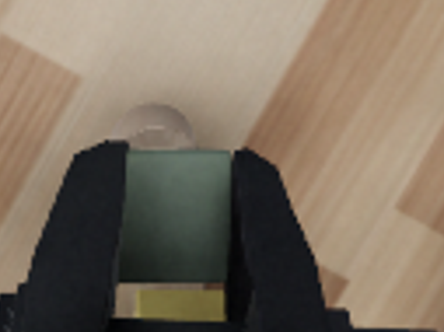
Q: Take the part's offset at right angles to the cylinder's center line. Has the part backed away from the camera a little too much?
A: No

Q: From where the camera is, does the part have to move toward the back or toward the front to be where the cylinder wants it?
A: back

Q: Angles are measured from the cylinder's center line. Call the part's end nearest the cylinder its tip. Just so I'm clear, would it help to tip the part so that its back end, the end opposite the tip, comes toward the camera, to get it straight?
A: No

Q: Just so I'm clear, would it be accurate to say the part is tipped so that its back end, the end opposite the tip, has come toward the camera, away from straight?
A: Yes

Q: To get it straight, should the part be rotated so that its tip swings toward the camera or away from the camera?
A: Toward the camera
